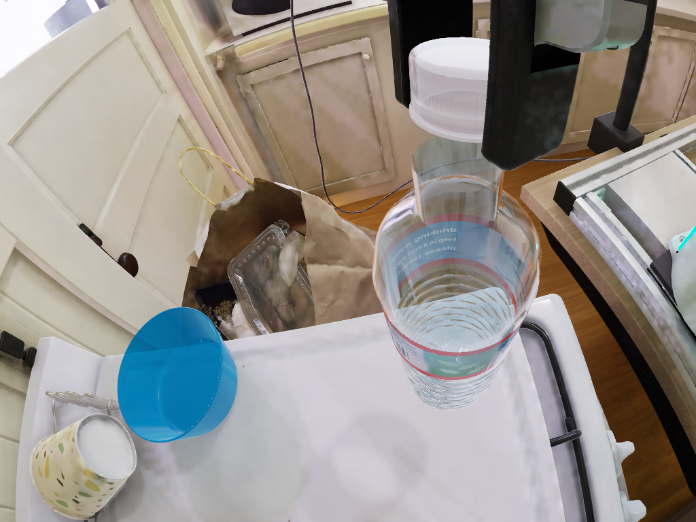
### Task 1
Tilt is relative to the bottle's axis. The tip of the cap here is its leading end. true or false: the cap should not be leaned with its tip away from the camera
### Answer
false
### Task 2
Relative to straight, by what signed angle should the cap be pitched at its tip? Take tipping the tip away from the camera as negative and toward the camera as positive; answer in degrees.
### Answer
-5°
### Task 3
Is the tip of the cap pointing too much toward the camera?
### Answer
Yes
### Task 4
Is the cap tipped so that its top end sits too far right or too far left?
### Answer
right
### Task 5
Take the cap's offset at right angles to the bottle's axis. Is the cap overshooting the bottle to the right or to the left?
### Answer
right
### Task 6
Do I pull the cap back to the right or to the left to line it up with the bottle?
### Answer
left
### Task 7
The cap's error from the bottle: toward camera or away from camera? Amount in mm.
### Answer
Away from camera, 2 mm.
